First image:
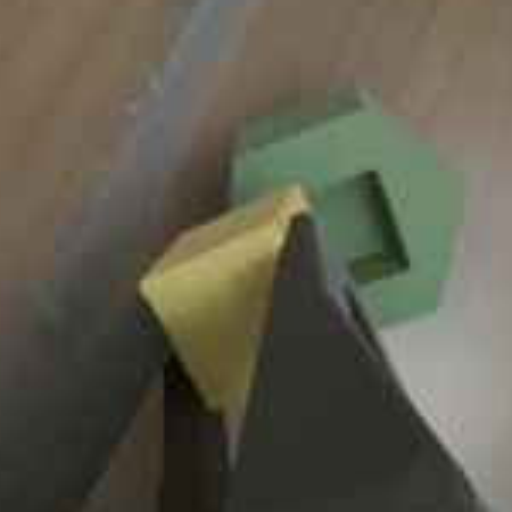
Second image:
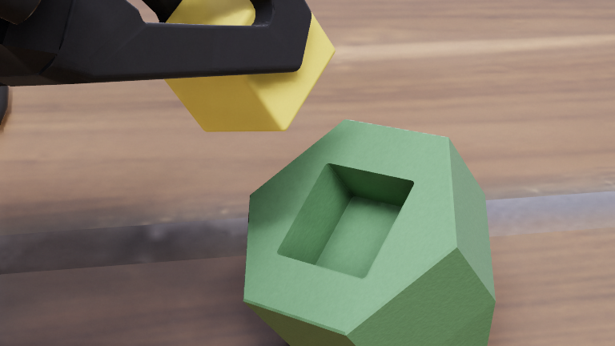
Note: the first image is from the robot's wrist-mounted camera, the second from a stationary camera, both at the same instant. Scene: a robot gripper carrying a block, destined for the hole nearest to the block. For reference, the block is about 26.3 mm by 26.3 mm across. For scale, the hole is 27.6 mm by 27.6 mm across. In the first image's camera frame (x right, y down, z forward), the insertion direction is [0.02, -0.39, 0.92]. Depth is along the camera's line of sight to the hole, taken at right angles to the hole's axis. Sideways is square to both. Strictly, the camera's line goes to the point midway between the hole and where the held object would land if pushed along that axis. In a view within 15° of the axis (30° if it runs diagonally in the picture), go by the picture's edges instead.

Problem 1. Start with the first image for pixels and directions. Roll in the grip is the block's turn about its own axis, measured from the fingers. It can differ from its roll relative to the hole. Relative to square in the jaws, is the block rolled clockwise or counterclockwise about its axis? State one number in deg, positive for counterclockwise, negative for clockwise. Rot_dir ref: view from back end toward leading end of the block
1
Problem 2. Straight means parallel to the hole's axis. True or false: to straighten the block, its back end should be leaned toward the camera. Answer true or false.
false
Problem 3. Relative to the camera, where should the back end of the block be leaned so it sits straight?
Away from the camera
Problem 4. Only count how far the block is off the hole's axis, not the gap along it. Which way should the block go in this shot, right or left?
It should go right.
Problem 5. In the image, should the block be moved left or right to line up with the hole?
Right
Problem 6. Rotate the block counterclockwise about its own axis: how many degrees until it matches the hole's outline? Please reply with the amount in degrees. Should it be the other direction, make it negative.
-6
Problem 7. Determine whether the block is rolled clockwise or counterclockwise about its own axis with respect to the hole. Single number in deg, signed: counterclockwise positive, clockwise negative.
6
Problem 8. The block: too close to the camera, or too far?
Too close
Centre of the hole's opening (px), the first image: [339, 239]
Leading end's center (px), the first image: [268, 266]
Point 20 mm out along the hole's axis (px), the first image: [345, 275]
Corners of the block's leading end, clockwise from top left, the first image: [180, 234], [297, 180], [357, 298], [241, 345]
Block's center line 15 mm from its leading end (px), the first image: [253, 296]
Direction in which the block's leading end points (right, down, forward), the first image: [0.17, -0.32, 0.93]
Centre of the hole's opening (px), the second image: [344, 218]
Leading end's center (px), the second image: [270, 92]
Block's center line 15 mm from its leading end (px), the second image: [237, 45]
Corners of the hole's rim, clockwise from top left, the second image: [326, 162], [415, 181], [364, 279], [275, 253]
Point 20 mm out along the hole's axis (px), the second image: [307, 172]
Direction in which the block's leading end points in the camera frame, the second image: [0.48, 0.66, 0.58]
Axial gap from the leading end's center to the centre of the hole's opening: 31.2 mm
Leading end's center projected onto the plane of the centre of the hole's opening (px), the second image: [329, 166]
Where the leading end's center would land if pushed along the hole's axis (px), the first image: [271, 209]
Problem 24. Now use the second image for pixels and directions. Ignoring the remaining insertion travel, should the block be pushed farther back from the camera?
No.
